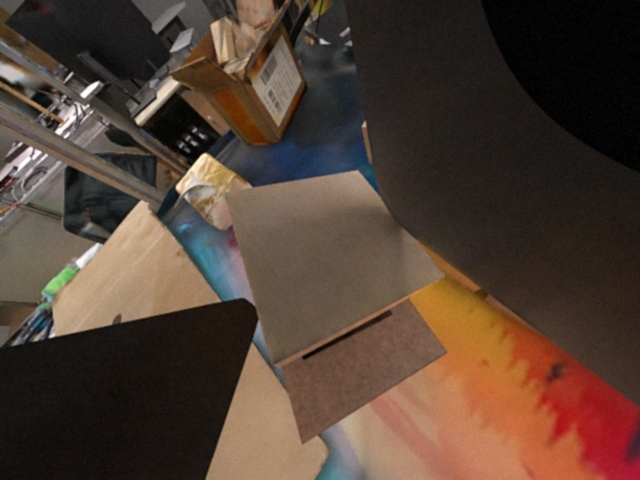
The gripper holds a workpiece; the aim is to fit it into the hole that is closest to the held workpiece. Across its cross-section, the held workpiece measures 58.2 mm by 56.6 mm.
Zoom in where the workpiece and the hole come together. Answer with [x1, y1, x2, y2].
[180, 160, 480, 460]
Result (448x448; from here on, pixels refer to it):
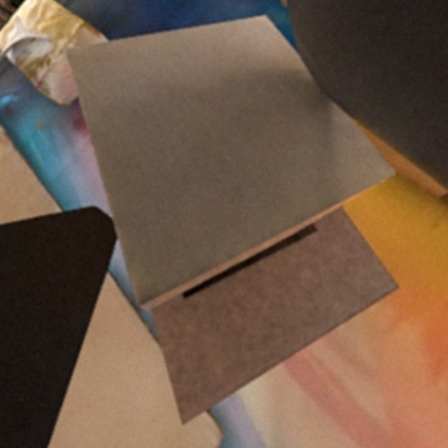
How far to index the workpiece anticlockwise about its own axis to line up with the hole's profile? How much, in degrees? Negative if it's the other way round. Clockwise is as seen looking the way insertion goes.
-1
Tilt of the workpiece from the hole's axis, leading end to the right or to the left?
Left
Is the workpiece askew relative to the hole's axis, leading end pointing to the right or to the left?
Left
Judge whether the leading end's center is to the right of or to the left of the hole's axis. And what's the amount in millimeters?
Left, 12.1 mm
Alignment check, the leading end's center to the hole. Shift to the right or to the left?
Right
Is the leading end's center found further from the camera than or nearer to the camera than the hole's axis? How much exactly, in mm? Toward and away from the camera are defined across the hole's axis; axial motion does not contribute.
Nearer, 5.0 mm
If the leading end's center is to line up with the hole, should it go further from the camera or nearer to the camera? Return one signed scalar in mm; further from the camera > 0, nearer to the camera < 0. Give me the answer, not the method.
5.0
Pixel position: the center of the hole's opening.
[223, 196]
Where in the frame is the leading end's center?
[194, 196]
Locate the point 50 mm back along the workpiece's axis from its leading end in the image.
[217, 130]
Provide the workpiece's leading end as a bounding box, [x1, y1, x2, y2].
[101, 121, 290, 311]
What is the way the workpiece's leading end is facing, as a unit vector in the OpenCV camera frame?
[-0.16, 0.56, 0.81]
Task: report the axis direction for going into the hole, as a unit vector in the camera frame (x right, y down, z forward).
[-0.03, 0.58, 0.81]
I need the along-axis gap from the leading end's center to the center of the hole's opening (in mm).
10.1 mm
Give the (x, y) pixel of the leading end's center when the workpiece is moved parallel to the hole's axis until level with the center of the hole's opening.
[194, 205]
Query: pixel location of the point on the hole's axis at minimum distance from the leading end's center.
[224, 187]
